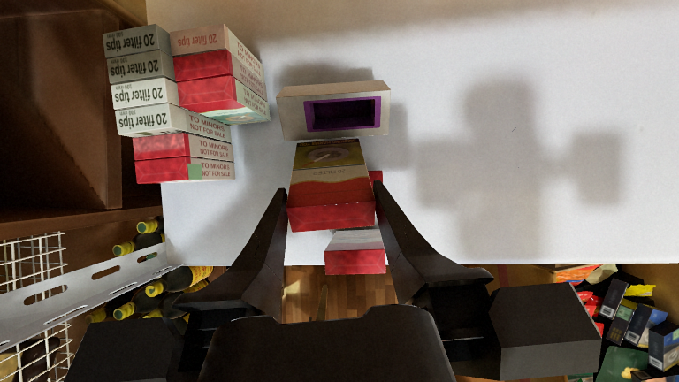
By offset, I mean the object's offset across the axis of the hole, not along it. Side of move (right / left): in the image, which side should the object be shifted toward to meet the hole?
Right
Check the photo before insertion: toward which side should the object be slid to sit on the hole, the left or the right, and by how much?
The right, 12.8 mm
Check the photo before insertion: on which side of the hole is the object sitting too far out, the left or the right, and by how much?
The left, 12.8 mm
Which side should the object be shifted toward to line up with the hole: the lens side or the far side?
the lens side
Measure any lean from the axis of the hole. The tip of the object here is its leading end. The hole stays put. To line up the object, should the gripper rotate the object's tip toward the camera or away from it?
Rotate the tip 4° away from the camera.
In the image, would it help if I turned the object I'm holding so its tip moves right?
Yes
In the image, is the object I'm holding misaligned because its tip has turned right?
No
